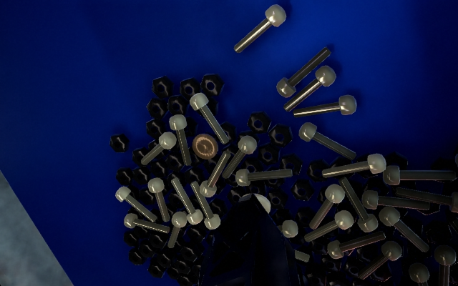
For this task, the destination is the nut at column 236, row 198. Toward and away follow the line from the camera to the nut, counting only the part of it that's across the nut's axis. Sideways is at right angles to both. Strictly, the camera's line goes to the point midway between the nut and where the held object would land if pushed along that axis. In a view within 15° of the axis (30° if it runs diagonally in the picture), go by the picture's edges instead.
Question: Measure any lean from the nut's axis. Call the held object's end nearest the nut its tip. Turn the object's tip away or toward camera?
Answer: away

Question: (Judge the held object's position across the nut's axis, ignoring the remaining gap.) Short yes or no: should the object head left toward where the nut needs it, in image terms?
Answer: Yes

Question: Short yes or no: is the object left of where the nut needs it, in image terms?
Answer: No

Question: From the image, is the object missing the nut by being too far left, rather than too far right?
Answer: No

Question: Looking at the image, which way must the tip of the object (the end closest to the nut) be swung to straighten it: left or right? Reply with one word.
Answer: right

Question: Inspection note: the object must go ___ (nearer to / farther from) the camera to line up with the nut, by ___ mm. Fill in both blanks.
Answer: Farther from, 4.6 mm

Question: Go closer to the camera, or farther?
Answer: Farther.
